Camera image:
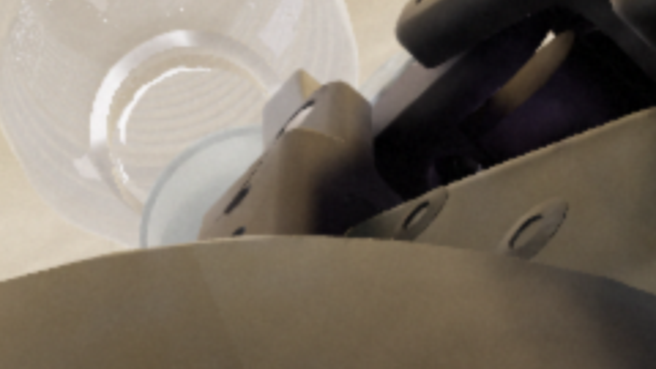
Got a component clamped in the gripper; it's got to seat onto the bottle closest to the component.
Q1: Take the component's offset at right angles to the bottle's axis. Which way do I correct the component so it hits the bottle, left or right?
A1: left

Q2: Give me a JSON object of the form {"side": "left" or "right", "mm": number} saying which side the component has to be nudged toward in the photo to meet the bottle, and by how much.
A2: {"side": "left", "mm": 3.5}

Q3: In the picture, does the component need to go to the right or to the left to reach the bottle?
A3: It needs to go to the left.

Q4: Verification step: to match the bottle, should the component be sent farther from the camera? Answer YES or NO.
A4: NO

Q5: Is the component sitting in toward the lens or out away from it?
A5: out

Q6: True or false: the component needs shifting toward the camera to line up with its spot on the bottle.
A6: True
